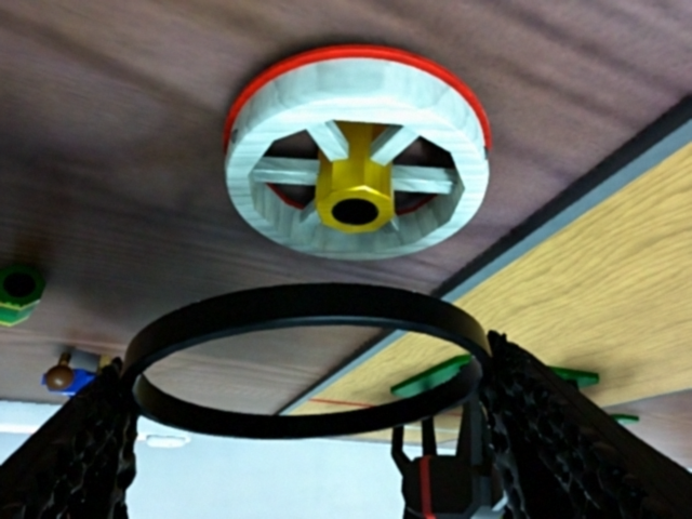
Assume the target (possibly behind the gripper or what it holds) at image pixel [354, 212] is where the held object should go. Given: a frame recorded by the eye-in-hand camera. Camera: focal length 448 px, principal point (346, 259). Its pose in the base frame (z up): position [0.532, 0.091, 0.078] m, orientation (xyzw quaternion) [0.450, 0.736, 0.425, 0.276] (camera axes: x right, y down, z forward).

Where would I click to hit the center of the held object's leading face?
(312, 370)
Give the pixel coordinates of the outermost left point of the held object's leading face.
(136, 380)
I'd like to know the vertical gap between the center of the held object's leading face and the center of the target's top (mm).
39.8 mm
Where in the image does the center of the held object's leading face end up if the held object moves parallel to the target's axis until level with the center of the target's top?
(322, 214)
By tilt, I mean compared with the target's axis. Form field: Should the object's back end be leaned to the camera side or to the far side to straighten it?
The back end should be leaned 5° to the far side.
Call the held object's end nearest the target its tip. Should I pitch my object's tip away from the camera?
No.
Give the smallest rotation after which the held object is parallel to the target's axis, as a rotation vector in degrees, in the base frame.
[3, 7, 0]
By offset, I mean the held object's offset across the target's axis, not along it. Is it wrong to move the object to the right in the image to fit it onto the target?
No
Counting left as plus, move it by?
-8.2 mm
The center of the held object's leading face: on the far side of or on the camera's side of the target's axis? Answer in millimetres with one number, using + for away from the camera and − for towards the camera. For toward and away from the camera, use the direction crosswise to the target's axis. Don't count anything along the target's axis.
1.6
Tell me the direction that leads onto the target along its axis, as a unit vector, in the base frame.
[0.00, 0.00, -1.00]
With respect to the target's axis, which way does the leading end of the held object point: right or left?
Left
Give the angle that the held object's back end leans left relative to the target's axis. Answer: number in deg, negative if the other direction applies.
-5
